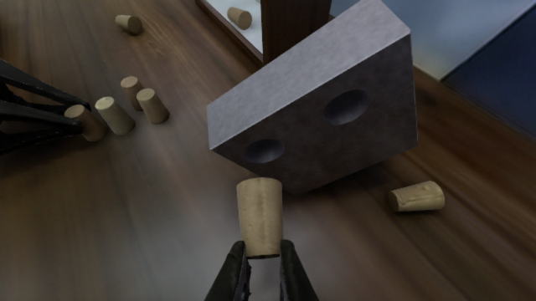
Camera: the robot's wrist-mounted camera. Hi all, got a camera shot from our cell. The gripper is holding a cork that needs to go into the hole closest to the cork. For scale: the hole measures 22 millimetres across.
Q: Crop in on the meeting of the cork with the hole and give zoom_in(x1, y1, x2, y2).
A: zoom_in(170, 110, 350, 290)
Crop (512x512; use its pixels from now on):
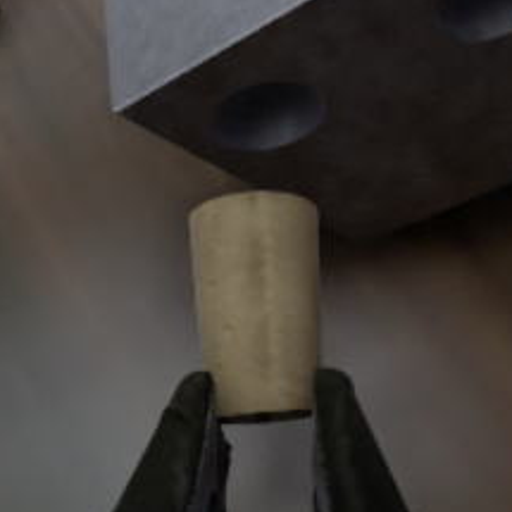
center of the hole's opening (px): (267, 118)
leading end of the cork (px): (253, 216)
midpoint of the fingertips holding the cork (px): (265, 399)
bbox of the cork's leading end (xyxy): [189, 190, 317, 238]
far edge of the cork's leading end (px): (259, 237)
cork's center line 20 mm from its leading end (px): (261, 342)
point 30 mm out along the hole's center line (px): (302, 273)
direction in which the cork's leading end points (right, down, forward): [-0.08, -0.86, 0.50]
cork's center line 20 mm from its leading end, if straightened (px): (277, 337)
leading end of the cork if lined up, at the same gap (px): (288, 213)
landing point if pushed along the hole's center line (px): (234, 119)

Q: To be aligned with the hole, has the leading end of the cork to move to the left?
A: no

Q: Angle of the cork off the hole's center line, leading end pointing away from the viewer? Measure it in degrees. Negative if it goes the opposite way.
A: -3

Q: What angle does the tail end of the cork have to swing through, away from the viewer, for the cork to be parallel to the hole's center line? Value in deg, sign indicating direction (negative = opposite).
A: -3

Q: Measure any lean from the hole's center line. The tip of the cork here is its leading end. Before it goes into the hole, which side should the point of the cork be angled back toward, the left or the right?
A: It should be angled back toward the left.

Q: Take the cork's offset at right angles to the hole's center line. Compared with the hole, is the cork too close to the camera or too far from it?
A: Too close

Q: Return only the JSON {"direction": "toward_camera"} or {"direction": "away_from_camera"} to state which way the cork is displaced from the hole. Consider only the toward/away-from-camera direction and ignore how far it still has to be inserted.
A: {"direction": "toward_camera"}
